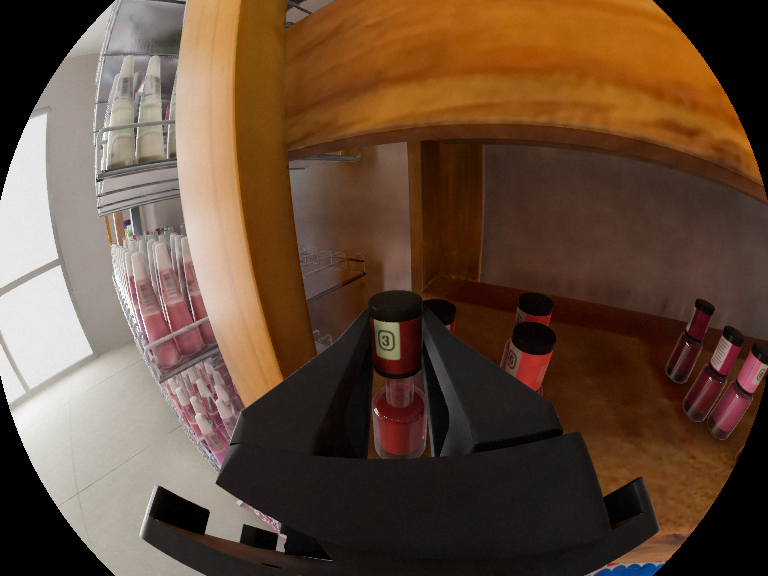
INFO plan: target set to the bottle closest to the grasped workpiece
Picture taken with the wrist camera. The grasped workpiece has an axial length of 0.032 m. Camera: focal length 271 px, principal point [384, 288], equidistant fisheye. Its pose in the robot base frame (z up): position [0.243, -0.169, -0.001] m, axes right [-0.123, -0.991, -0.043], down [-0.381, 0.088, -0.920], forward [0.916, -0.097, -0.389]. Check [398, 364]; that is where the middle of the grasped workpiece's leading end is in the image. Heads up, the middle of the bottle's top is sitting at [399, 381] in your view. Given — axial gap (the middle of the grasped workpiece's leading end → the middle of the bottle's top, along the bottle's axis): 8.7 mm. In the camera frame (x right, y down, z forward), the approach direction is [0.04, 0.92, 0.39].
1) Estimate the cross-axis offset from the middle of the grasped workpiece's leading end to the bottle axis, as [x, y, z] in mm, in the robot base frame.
[-1.8, -0.4, 0.0]
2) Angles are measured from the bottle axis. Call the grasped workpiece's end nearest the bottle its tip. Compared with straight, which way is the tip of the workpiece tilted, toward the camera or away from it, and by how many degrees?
Toward the camera, 5°
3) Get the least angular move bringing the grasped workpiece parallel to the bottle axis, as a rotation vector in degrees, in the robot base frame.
[0, -5, 0]
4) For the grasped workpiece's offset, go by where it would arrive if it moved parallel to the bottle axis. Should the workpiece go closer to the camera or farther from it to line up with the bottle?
Closer
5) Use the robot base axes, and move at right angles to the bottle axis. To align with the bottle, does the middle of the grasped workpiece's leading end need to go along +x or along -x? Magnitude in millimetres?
1.8 mm -x
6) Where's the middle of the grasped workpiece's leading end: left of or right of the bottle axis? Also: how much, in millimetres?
0.6 mm left
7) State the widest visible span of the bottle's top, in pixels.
28
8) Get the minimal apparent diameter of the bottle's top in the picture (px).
19
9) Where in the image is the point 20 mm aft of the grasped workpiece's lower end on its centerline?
[396, 324]
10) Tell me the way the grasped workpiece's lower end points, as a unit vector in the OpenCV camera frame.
[0.06, 0.95, 0.31]
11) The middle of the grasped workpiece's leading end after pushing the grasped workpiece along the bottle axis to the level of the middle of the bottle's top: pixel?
[398, 378]
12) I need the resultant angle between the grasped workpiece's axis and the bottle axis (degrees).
5
